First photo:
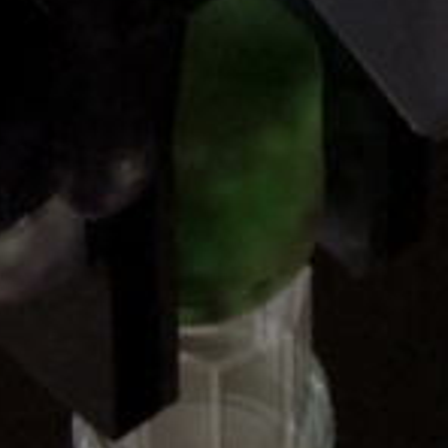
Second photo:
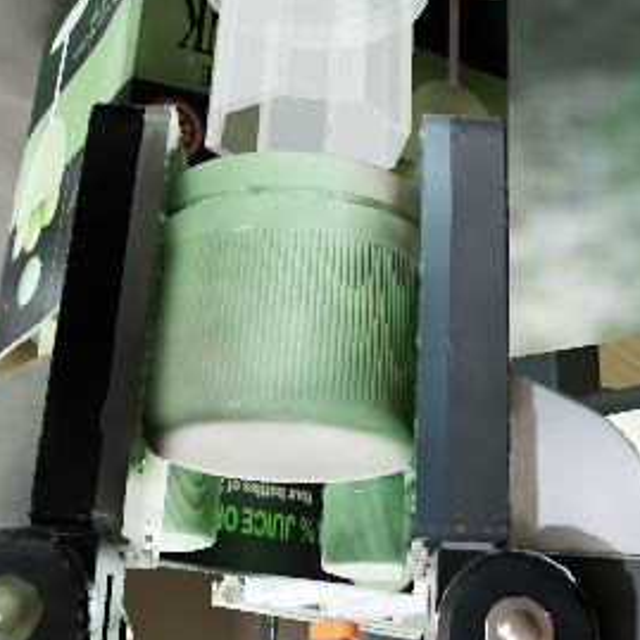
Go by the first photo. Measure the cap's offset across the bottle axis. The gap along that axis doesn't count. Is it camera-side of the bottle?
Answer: No.

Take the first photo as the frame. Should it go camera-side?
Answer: Yes.

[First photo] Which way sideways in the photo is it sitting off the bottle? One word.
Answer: left

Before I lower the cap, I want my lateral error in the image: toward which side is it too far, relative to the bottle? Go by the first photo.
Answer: The left.
